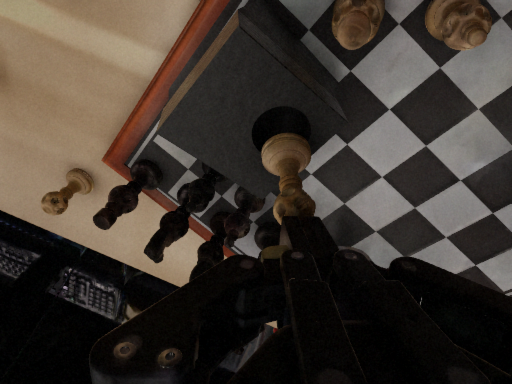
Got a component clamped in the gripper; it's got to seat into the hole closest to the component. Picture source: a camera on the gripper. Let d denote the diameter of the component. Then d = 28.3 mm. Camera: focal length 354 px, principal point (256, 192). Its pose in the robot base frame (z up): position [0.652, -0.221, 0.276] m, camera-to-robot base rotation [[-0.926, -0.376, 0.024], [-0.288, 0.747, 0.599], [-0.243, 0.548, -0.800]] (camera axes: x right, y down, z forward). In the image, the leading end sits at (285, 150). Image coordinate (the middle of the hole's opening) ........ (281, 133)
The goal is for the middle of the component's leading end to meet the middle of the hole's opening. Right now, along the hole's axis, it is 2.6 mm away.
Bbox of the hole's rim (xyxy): [251, 106, 310, 158]
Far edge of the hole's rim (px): (286, 157)
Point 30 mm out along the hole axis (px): (287, 164)
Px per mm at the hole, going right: 1.8
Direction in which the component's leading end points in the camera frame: [-0.04, -0.75, 0.66]
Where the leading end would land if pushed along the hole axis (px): (284, 148)
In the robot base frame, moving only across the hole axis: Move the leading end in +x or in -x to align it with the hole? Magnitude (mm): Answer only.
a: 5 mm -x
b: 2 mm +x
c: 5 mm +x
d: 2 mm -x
c
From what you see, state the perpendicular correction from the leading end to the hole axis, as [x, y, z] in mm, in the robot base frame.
[5.1, -8.7, 1.7]
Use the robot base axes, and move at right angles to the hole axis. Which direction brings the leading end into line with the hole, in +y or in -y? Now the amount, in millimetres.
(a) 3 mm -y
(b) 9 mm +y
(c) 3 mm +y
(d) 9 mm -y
d
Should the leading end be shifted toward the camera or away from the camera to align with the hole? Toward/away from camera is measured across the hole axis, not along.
Toward
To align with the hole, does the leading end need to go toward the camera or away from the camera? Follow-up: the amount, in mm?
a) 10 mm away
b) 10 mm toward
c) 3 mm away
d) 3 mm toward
b
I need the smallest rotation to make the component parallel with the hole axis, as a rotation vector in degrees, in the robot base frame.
[8, 2, 3]
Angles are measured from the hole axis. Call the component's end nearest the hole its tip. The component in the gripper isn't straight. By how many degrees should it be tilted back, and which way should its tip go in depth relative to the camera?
9°, tip away from the camera
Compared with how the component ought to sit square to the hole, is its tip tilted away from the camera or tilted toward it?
Toward it
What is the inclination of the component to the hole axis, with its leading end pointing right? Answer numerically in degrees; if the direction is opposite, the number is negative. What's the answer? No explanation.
3
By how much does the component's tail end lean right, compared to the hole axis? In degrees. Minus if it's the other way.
-3
